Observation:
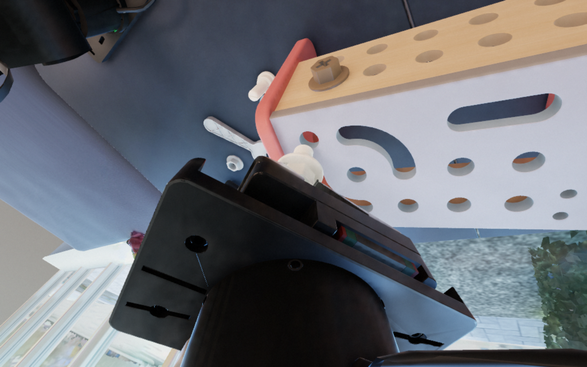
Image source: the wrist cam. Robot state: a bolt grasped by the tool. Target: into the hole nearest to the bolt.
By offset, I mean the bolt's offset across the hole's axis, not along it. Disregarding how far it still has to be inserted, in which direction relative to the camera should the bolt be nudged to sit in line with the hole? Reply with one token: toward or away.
toward
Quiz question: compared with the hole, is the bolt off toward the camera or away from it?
Away from it
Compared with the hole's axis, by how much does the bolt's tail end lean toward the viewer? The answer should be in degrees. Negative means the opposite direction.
3
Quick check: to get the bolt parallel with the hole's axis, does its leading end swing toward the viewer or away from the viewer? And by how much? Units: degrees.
toward, 3°
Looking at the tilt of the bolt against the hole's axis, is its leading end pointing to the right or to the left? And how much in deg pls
left, 8°
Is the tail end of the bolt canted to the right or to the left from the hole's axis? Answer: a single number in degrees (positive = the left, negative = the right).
-8
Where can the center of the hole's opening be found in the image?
(309, 140)
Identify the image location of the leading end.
(304, 150)
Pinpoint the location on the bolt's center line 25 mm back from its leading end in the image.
(299, 172)
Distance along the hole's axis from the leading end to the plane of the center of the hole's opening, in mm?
10.3 mm
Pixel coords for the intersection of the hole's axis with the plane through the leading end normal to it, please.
(305, 147)
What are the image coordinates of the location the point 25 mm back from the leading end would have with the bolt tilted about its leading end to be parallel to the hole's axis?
(294, 171)
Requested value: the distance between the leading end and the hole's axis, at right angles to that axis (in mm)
2.9 mm
